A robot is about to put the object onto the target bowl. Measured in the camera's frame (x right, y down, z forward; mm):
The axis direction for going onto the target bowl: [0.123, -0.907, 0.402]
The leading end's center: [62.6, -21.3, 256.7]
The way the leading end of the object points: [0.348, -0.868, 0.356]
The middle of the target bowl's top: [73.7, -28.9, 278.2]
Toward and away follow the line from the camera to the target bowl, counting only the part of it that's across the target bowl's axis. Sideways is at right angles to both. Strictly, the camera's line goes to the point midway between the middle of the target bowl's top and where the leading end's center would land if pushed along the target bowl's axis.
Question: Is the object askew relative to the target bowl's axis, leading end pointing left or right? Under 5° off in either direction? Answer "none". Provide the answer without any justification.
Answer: right
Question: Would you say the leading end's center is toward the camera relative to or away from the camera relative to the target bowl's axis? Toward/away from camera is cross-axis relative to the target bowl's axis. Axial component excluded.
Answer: toward
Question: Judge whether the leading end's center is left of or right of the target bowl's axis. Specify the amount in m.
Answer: left, 0.0053 m
